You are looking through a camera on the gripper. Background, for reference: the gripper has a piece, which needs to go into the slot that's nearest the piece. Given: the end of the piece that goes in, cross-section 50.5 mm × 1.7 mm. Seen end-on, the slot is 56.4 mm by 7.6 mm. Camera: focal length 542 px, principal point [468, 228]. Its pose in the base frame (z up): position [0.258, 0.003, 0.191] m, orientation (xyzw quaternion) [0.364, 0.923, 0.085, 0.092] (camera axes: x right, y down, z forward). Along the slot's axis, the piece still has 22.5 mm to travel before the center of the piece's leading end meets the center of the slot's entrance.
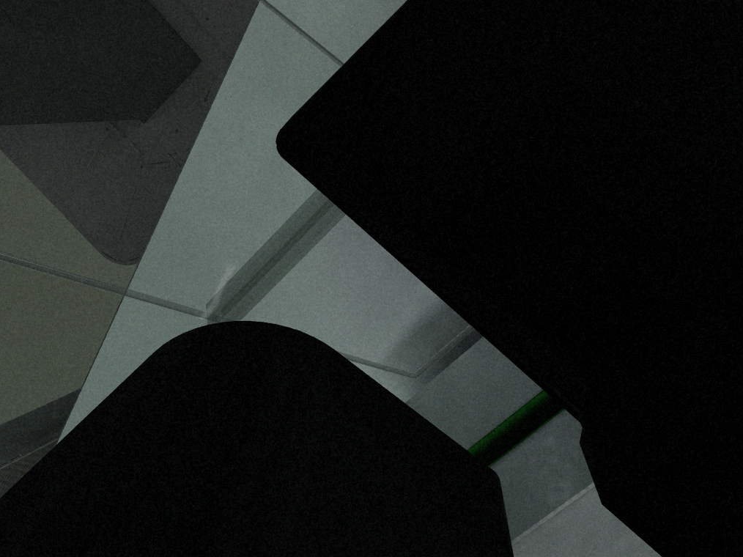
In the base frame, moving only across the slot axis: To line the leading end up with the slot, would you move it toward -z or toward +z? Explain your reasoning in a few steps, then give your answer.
Move toward the bottom of the picture ≈ 30.7 mm, along [0.86, 0.21, 0.46]
Move further from the camera ≈ 3.3 mm, along [0.51, -0.35, -0.79]
z: 30.7 × 0.46 + 3.3 × -0.79 = 11.5 mm
So: +z
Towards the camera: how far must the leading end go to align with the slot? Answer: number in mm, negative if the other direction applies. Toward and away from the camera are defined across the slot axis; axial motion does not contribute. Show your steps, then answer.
Leading end at [487, 314], slot at [475, 460]
Gap along the axis ≈ 22.5 mm
Pushed straight in, it lands at [544, 357]
Its miss has a component of 9.1 px nearer to the camera
Scale that way ≈ 2.74 px/mm
Offset = 9.1 / 2.74 = 3.3 mm
So: -3.3
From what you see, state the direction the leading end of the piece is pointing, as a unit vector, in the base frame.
[0.00, 0.74, -0.67]
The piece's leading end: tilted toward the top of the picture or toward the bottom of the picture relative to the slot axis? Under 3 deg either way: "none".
Up
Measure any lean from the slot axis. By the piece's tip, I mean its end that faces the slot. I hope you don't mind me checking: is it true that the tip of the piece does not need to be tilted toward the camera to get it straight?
No
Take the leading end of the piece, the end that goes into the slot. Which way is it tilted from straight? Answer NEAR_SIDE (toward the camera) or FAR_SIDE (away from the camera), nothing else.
FAR_SIDE
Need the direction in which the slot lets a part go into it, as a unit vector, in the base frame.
[0.00, 0.91, -0.41]
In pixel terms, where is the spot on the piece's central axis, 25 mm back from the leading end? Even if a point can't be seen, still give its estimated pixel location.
[419, 281]
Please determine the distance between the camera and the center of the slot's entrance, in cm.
14.8 cm
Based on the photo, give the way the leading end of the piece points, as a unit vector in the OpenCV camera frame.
[0.58, 0.39, 0.71]
